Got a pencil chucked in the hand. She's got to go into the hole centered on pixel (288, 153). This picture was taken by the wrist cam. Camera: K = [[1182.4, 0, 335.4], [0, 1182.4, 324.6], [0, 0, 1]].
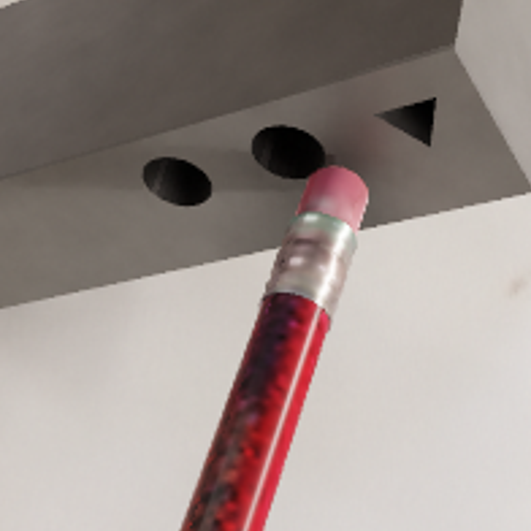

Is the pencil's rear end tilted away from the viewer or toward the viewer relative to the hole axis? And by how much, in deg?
0°
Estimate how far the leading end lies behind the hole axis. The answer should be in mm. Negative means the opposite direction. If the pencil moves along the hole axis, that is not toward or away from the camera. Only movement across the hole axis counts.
0
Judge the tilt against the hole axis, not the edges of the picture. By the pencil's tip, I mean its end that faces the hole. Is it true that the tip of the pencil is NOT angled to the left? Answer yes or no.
yes
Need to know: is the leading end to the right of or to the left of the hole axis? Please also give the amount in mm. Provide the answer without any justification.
right, 7 mm
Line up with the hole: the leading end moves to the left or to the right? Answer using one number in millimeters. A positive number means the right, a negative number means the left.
-7
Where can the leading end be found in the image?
x=340, y=184
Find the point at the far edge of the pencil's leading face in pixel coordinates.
x=334, y=203
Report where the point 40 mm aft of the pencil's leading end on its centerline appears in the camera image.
x=237, y=485
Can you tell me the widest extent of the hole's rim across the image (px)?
77 px
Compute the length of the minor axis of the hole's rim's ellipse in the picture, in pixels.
51 px
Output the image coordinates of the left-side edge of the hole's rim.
x=251, y=143
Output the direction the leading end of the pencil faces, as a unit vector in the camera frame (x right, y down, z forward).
[0.25, -0.79, 0.57]
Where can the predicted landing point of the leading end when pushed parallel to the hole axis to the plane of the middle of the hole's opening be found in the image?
x=343, y=169
